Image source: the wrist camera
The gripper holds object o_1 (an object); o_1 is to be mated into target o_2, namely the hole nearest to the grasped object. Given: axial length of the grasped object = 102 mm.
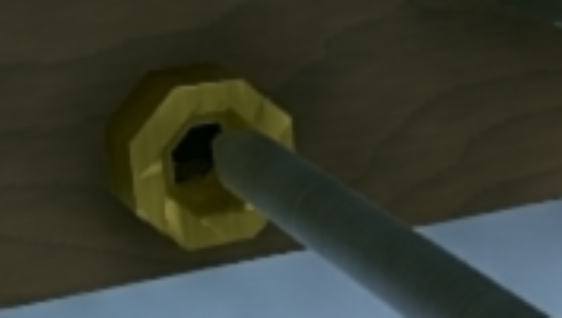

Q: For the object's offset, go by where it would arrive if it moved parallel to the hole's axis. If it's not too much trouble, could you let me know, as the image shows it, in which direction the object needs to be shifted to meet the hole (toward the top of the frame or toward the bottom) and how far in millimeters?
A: Toward the bottom of the frame, 2.2 mm
